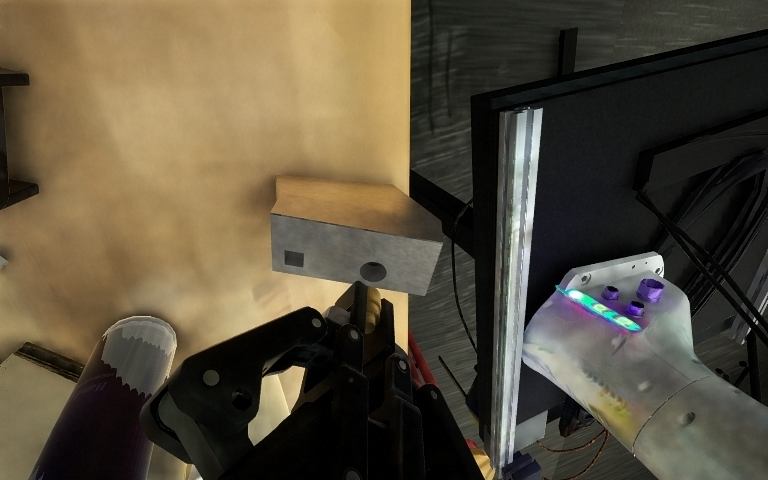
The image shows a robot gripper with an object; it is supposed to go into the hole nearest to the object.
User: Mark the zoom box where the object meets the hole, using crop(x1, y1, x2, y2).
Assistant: crop(330, 240, 440, 350)
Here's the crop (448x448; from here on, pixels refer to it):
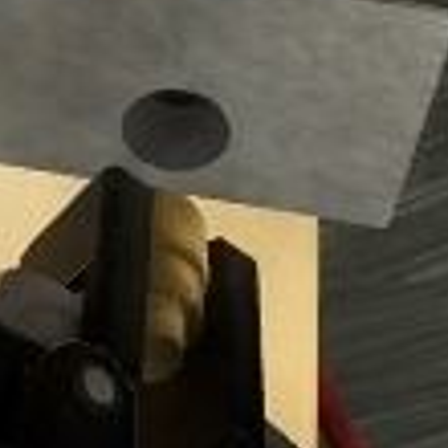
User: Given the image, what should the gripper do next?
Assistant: Swing the object's rear end 5° left and 9° farther from the camera, pivoting on its leading end. Shift the object 1.9 mm right and 0.7 mm farther from the camera. Then push it straight in.
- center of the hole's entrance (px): (175,131)
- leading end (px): (148,231)
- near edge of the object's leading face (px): (153,184)
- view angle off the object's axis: 38°
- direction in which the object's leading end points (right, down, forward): [-0.05, -0.48, 0.88]
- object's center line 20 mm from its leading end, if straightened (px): (131,349)
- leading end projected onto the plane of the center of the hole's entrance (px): (163,126)
